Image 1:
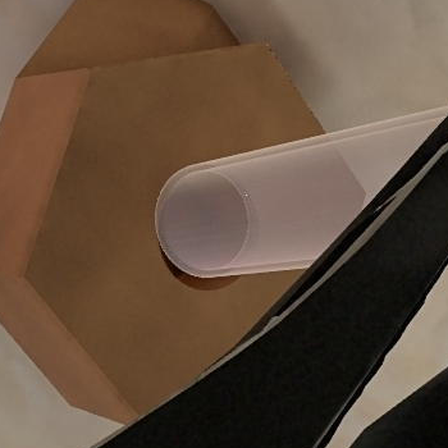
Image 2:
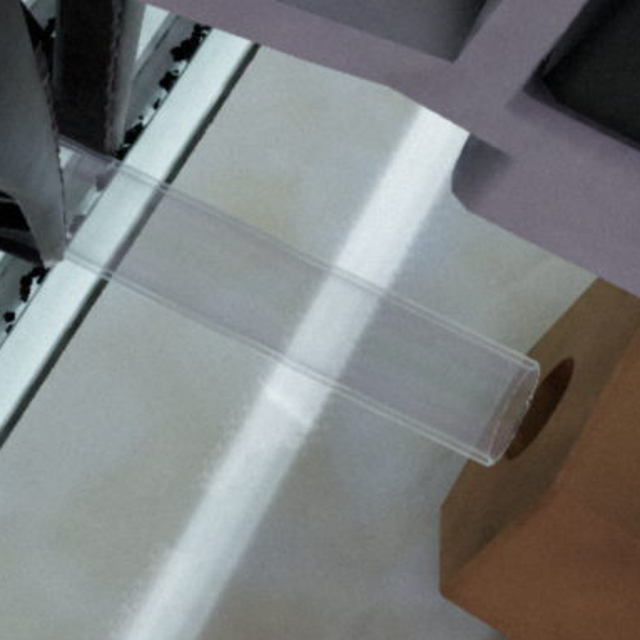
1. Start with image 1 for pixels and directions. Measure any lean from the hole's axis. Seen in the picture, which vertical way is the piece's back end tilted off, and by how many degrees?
Up, 7°
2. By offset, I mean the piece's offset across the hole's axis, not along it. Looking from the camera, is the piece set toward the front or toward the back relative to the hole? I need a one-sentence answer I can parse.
It is set toward the front.
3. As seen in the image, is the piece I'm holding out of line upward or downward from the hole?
upward
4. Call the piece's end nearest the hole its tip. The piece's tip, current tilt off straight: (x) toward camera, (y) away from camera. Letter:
y
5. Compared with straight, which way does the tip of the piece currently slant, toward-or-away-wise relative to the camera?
Away from the camera
